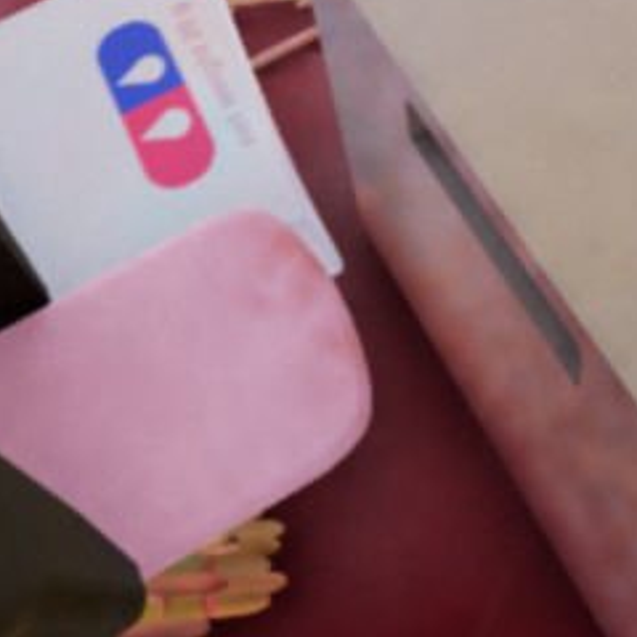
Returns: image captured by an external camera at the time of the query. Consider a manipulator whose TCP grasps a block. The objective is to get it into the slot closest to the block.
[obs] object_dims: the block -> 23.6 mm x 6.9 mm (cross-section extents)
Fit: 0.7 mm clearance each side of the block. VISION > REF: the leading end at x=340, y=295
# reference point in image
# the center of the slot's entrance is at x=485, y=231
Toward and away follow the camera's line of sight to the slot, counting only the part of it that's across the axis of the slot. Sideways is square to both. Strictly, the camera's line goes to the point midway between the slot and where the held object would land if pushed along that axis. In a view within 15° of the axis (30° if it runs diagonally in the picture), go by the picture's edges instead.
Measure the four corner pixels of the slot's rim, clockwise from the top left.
x=403, y=91, x=583, y=351, x=578, y=390, x=410, y=139
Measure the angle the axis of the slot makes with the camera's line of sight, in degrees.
77°
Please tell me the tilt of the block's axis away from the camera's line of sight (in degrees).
87°
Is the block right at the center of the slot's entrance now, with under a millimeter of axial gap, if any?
no
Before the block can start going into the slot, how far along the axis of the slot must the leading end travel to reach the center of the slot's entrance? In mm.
12 mm
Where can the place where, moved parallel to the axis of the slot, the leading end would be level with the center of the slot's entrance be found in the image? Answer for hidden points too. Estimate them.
x=449, y=236
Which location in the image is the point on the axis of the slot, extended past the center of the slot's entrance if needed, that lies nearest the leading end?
x=358, y=300
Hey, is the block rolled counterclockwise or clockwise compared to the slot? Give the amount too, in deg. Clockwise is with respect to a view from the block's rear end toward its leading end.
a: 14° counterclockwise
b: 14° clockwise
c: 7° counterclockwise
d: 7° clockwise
b
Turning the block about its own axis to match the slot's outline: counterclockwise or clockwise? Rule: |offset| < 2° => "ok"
counterclockwise
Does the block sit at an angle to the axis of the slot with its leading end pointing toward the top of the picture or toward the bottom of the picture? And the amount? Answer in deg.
up, 1°
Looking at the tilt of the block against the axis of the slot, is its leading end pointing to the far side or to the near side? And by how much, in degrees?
near side, 1°
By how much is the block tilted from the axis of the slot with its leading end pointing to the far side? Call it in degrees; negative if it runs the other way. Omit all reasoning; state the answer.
-1
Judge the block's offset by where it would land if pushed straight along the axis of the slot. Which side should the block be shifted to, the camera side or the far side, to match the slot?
The camera side, 14 mm.
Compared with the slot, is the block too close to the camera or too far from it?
Too far
